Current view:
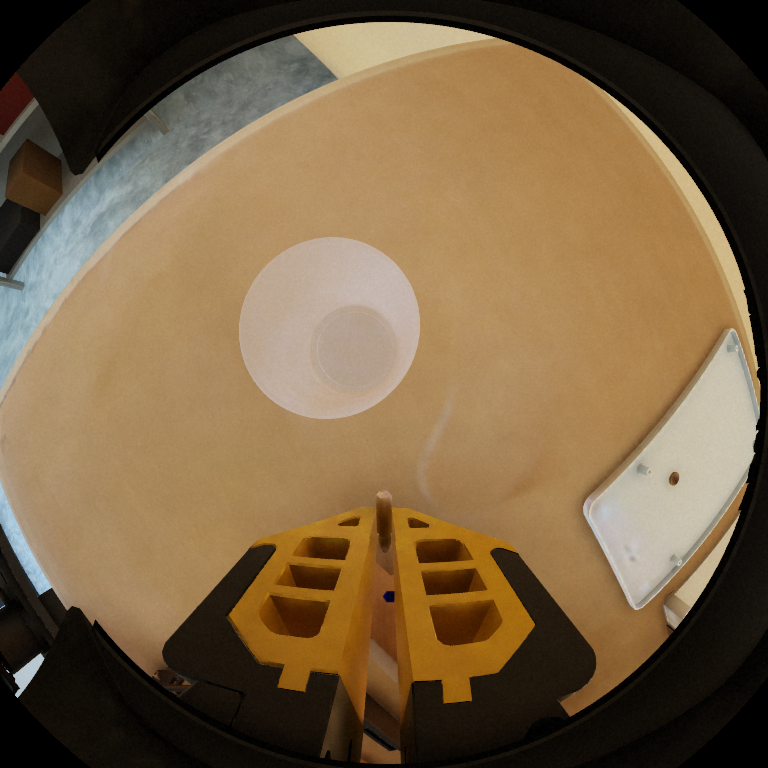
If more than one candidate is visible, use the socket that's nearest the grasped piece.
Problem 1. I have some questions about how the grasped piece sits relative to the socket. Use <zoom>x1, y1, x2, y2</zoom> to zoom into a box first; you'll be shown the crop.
<zoom>300, 470, 450, 620</zoom>
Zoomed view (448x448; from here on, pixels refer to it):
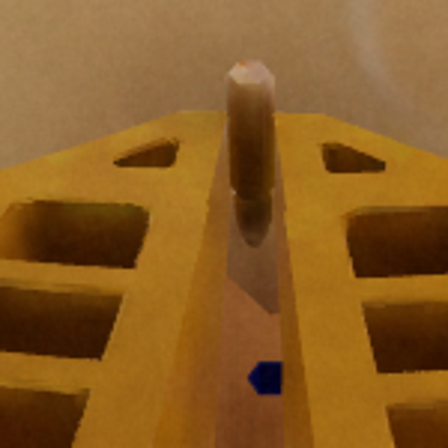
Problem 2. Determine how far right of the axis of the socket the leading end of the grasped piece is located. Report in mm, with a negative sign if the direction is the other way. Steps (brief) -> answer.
Leading end at (254, 241), socket at (271, 378)
Gap along the axis ≈ 24.0 mm
Pushed straight in, it lands at (254, 358)
Its miss has a component of 17.4 px left
Scale that way ≈ 8.29 px/mm
Offset = 17.4 / 8.29 = 2.1 mm
So: -2.1
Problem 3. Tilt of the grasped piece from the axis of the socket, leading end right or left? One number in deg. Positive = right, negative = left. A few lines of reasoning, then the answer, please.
Leading end at (254, 241)
20 mm back along its center line: (250, 112)
If it were straight, that would be at (255, 109)
The difference has a component of 4.7 px left
At about 10.75 px/mm, that's 4.7 / 10.75 = 0.4 mm
Its back end leans asin(0.4 / 20) = 1° that way, so its leading end points right
So: +1
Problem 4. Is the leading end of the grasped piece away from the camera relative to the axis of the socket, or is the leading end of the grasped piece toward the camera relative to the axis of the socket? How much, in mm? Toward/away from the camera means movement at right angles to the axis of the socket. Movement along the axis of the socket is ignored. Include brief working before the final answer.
Leading end at (254, 241), socket at (271, 378)
Gap along the axis ≈ 24.0 mm
Pushed straight in, it lands at (254, 358)
Its miss has a component of 19.6 px away from the camera
Scale that way ≈ 6.6 px/mm
Offset = 19.6 / 6.6 = 3.0 mm
So: 3.0 mm away
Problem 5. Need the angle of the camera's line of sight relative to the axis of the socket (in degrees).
31
